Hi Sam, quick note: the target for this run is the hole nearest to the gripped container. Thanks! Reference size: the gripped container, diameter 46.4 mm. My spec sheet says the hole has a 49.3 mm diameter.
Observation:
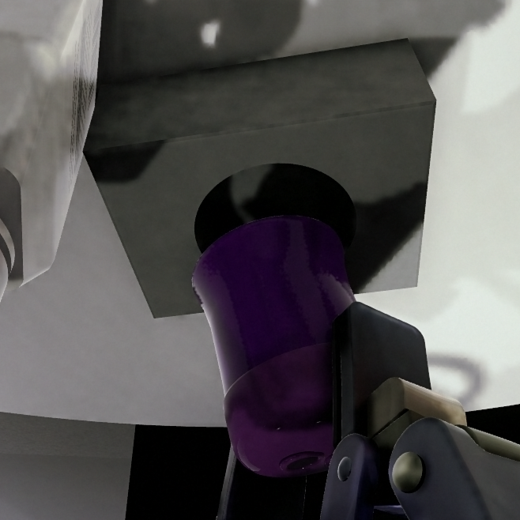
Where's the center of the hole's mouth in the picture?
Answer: [275, 231]
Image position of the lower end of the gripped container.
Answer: [267, 266]
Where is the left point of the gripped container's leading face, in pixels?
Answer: [192, 284]
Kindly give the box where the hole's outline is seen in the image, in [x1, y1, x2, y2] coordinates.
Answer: [194, 163, 356, 285]
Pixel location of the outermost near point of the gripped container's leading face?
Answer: [264, 215]
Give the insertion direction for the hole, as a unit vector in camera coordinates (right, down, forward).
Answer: [-0.04, -0.75, 0.66]
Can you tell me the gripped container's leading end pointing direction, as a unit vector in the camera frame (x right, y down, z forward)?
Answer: [-0.24, -0.81, 0.54]
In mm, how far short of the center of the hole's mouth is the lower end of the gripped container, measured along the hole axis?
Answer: 9.4 mm
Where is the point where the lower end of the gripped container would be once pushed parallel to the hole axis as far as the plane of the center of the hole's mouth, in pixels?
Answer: [265, 245]
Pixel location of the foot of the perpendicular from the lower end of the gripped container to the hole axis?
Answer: [277, 252]
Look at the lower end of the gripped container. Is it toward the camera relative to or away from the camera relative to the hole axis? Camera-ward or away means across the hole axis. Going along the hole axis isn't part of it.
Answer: Away
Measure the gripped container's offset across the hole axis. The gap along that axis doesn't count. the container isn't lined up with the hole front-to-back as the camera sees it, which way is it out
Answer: back, away from the camera
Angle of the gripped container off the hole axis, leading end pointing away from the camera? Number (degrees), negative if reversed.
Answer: -9
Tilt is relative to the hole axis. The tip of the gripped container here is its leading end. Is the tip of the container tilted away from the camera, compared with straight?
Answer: No
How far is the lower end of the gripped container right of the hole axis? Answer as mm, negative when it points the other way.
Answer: -3.4
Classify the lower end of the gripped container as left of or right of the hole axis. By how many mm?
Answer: Left, 3.4 mm
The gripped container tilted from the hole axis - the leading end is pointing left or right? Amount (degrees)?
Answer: Left, 11°
